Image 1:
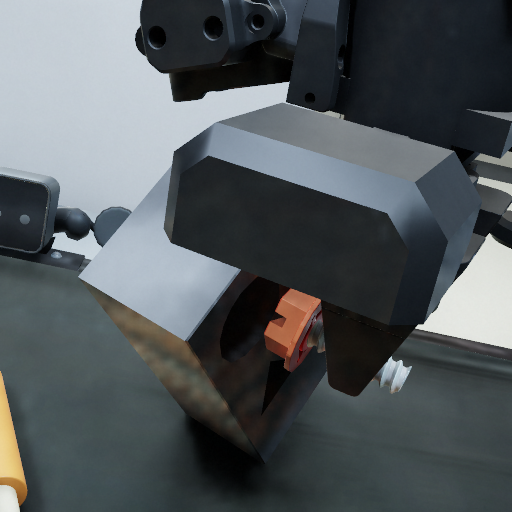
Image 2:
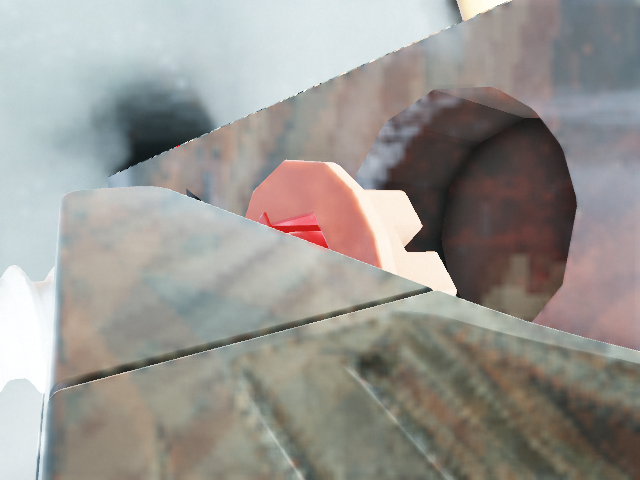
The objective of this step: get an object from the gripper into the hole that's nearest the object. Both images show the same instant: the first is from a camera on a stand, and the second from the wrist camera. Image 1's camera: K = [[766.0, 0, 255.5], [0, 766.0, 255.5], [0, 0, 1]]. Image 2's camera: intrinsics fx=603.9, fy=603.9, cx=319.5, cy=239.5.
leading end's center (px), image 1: [281, 313]
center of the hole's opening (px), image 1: [250, 317]
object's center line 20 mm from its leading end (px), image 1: [331, 340]
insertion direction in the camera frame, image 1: [-0.80, -0.41, 0.43]
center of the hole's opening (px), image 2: [442, 221]
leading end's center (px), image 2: [380, 293]
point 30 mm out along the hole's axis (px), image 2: [251, 207]
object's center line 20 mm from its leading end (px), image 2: [238, 308]
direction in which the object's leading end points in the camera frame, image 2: [0.84, -0.03, 0.55]
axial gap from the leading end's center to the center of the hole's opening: 6.0 mm
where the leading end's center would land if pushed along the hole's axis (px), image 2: [411, 292]
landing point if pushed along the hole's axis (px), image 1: [268, 305]
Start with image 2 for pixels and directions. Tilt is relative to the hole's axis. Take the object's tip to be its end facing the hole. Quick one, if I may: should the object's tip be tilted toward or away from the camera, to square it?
Away
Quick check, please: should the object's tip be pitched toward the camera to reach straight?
No
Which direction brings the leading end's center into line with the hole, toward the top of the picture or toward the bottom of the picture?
up
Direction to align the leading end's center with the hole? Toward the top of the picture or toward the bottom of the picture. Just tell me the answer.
up
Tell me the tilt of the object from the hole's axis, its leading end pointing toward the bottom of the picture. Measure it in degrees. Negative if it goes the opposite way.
-3
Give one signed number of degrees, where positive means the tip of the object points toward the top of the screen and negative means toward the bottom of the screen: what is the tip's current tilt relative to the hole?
3
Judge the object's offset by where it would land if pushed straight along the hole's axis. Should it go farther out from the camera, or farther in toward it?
Farther in toward the camera, 5.2 mm.
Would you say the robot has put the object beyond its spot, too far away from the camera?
Yes
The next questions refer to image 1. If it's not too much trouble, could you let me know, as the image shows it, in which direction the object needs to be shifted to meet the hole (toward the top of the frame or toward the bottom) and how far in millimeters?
Toward the bottom of the frame, 6.6 mm
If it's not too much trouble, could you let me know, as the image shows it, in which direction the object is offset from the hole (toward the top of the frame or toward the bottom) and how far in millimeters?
Toward the top of the frame, 6.6 mm
